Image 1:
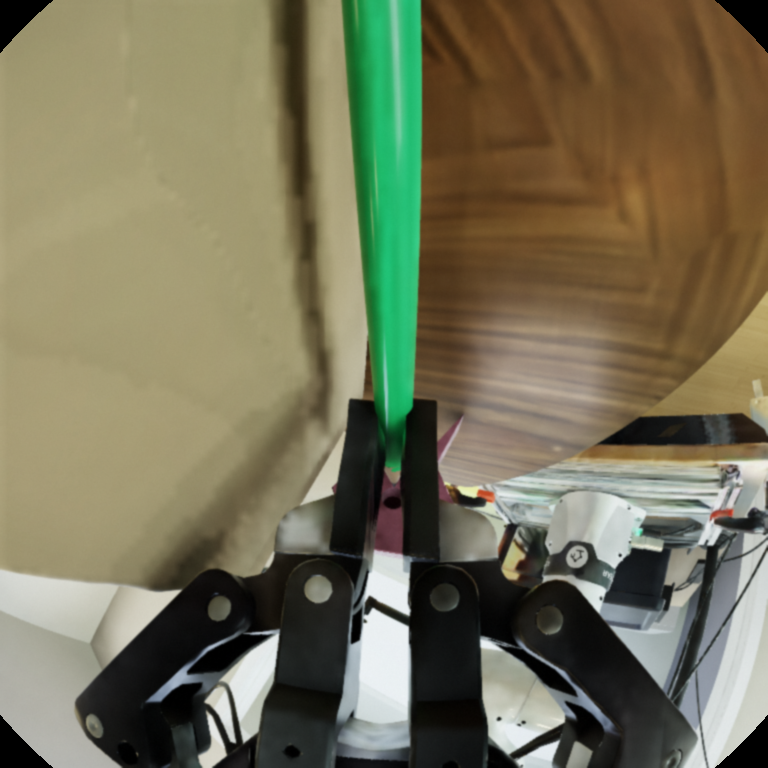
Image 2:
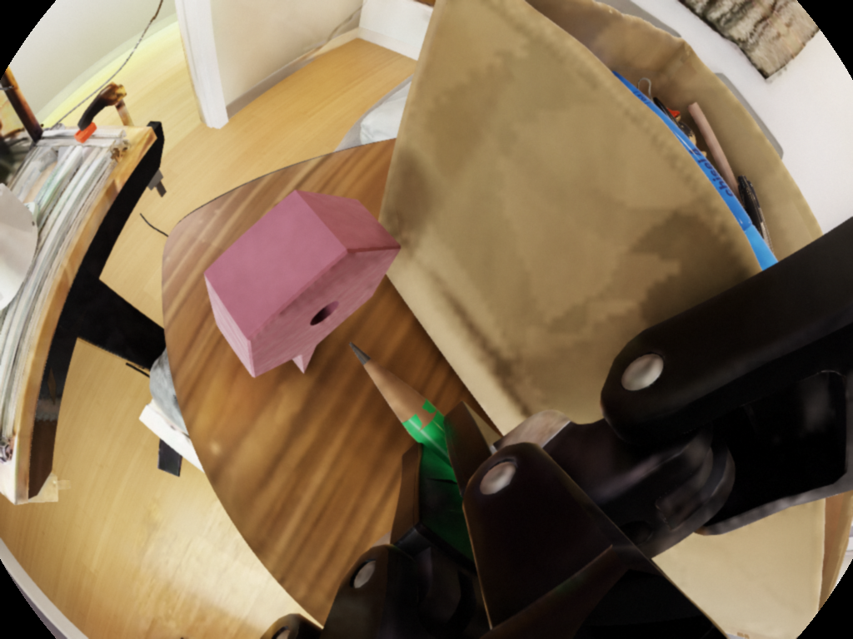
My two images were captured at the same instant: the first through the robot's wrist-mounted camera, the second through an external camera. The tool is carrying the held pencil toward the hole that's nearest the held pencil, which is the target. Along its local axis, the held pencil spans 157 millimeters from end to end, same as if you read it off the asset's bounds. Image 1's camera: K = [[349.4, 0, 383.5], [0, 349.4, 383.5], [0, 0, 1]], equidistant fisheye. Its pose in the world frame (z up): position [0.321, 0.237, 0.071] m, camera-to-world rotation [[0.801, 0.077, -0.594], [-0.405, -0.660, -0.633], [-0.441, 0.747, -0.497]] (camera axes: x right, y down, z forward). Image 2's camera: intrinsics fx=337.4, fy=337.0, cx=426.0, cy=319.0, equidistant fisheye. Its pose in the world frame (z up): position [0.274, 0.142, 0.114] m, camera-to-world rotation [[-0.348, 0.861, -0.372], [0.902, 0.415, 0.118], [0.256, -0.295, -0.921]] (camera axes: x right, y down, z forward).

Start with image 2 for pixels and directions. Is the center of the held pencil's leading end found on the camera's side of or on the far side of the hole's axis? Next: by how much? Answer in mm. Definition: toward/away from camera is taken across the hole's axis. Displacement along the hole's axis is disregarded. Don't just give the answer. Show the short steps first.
Image 2: leading end at (349, 342), hole at (324, 313)
Image 1: leading end at (394, 486), hole at (393, 498)
Let g be the gap along the axis, d the offset away from image 2's camera, and s the offset to the right in image 2
s ≈ 0.1 mm
In image 2 it looks 8.8 mm out along the axis: 0.96 g + 0.26 d = 8.8
In image 1 it looks 4.1 mm out along the axis: 0.27 g + 0.93 d + 0.24 s = 4.1
Solving: g = 8.7 mm, d = 1.9 mm
=> Far side, 1.9 mm

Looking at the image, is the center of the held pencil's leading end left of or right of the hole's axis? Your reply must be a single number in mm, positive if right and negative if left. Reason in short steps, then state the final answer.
Leading end at (349, 342), hole at (324, 313)
Gap along the axis ≈ 8.6 mm
Pushed straight in, it lands at (326, 314)
Its miss has a component of 0.5 px right
Scale that way ≈ 4.32 px/mm
Offset = 0.5 / 4.32 = 0.1 mm
=> 0.1

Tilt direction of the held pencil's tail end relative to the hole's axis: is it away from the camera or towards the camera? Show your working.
Leading end at (349, 342)
20 mm back along its center line: (409, 405)
If it were straight, that would be at (407, 408)
The difference has a component of 0.7 px away from the camera
At about 0.46 px/mm, that's 0.7 / 0.46 = 1.5 mm
Its tail end leans asin(1.5 / 20) = 4° that way, so its leading end points towards the camera
=> Away

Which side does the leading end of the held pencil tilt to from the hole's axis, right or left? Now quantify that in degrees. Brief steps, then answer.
Leading end at (349, 342)
20 mm back along its center line: (409, 405)
If it were straight, that would be at (407, 408)
The difference has a component of 3.1 px right
At about 4.35 px/mm, that's 3.1 / 4.35 = 0.7 mm
Its tail end leans asin(0.7 / 20) = 2° that way, so its leading end points left
=> Left, 2°
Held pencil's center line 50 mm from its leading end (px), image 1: (392, 403)
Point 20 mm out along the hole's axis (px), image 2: (382, 380)
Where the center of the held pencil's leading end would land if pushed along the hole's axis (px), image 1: (394, 493)

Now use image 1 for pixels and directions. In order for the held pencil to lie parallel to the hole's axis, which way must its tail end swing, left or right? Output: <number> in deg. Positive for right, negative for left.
1
